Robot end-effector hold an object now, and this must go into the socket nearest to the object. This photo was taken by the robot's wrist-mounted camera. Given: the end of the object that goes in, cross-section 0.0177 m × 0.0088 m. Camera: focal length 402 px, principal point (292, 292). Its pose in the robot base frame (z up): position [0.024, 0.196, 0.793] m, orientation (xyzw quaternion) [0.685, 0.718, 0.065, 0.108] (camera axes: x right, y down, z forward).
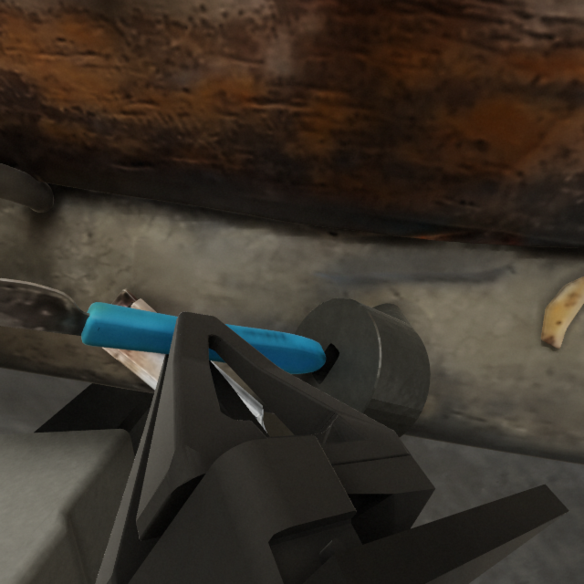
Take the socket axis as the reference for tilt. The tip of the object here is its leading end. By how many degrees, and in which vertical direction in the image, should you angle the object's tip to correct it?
6° down
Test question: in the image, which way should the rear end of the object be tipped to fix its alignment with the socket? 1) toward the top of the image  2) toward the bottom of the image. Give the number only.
1
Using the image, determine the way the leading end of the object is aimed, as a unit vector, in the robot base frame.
[0.32, 0.75, -0.58]
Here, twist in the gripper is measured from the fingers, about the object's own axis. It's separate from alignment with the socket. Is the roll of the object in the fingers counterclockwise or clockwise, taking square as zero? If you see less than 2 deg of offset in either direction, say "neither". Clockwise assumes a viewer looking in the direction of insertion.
clockwise
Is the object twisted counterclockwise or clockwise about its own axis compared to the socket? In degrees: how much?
clockwise, 16 deg
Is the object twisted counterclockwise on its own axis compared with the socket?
no
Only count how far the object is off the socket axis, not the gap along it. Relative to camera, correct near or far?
Near
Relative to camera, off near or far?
Far
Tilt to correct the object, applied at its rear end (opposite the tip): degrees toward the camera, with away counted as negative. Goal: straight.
-2°
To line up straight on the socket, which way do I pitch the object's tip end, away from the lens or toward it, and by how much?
Toward the lens, 2°
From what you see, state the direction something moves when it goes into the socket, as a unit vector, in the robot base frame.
[0.40, 0.76, -0.51]
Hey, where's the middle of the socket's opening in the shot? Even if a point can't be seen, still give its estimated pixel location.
(325, 363)
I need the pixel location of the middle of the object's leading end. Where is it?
(321, 359)
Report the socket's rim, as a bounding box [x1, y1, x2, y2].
[312, 343, 339, 384]
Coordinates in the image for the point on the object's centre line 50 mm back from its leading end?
(225, 344)
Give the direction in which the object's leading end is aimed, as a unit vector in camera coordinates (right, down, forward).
[0.78, 0.21, 0.60]
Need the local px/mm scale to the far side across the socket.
1.5
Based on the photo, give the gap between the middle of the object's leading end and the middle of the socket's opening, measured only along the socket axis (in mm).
1.8 mm
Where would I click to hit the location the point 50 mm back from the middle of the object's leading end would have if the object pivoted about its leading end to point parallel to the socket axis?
(227, 331)
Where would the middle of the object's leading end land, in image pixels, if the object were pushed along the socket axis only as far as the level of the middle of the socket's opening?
(324, 359)
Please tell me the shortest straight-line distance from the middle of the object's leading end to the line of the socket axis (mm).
2.2 mm
